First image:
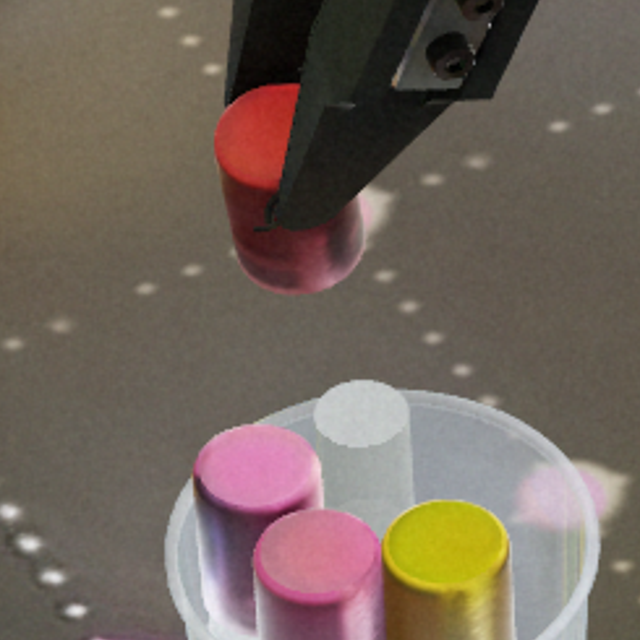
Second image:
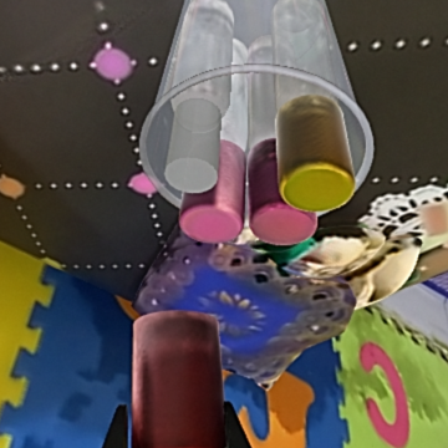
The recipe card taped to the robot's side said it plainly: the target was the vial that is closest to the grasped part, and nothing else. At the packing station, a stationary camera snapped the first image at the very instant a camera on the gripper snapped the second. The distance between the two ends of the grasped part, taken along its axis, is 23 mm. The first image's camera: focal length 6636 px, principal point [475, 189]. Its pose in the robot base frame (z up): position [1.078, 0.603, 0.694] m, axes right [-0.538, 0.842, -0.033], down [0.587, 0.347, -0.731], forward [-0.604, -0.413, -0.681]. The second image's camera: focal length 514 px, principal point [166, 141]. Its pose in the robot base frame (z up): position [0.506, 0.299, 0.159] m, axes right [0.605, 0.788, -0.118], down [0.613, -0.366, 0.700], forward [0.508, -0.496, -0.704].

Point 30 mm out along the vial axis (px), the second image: [177, 291]
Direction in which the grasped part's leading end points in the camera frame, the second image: [-0.02, -0.79, 0.61]
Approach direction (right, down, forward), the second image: [0.12, -0.70, 0.70]

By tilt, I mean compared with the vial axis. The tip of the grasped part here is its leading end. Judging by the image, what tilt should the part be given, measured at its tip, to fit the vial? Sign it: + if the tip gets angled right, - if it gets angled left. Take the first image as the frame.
-5°
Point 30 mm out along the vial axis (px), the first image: [351, 248]

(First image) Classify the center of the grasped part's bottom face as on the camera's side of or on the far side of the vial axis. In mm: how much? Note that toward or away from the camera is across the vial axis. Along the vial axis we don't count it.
Camera's side, 1.9 mm

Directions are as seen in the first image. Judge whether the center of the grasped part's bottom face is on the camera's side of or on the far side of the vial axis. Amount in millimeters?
Camera's side, 1.9 mm
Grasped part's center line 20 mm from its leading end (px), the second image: [179, 440]

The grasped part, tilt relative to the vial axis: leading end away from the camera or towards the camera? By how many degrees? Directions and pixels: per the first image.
Away, 10 deg
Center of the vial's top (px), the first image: [361, 413]
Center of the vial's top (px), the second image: [190, 175]
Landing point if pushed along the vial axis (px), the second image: [190, 193]
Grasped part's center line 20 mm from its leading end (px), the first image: [280, 148]
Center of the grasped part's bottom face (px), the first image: [301, 242]
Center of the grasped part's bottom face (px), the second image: [175, 324]
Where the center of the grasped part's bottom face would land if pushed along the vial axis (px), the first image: [313, 427]
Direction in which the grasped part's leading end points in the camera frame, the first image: [0.11, 0.60, 0.79]

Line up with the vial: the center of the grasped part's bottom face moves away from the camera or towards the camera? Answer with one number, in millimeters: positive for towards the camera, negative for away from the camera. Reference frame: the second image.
6.6

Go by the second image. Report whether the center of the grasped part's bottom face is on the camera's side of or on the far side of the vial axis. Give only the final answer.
Far side
